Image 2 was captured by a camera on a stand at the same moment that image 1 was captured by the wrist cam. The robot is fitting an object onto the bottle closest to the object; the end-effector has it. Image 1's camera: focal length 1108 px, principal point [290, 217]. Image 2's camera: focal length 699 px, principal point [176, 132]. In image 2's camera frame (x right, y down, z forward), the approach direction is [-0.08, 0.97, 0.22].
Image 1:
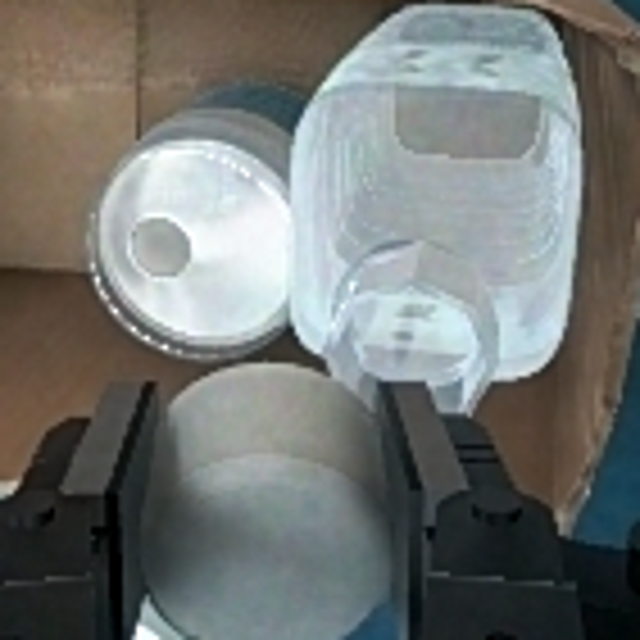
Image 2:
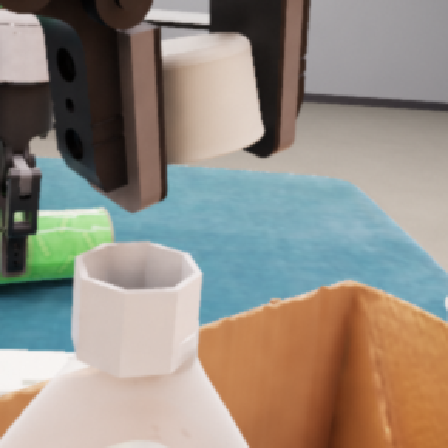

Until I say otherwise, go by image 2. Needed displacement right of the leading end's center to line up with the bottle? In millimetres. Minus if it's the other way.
-9.0

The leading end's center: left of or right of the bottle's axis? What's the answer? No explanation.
Right

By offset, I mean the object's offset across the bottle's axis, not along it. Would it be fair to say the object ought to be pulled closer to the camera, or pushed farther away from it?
pulled

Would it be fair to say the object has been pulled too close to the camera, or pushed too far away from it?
pushed
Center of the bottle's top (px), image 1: [408, 360]
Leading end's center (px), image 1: [268, 461]
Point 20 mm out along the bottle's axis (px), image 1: [393, 422]
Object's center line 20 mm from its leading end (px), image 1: [266, 565]
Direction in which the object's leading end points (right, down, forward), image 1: [-0.01, -0.43, 0.90]
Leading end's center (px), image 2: [190, 141]
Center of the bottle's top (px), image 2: [137, 264]
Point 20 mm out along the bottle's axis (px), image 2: [145, 170]
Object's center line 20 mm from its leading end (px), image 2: [175, 51]
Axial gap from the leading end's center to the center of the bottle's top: 23.1 mm
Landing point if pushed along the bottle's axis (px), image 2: [181, 240]
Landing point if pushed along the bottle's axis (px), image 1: [300, 387]

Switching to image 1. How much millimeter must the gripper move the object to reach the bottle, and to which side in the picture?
14.3 mm to the right

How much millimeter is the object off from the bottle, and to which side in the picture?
14.3 mm to the left
